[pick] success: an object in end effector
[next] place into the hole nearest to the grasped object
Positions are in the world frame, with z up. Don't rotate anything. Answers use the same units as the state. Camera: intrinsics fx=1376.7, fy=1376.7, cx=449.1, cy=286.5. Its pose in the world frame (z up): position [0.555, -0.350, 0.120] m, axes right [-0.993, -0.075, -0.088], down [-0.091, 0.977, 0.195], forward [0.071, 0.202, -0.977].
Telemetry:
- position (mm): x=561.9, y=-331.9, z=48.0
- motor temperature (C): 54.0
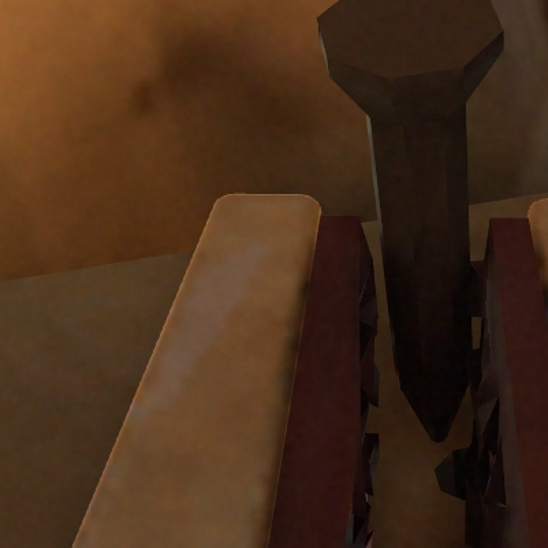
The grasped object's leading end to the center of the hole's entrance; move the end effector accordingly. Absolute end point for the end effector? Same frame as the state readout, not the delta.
x=559.6, y=-329.2, z=45.8
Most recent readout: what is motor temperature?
54.0 C
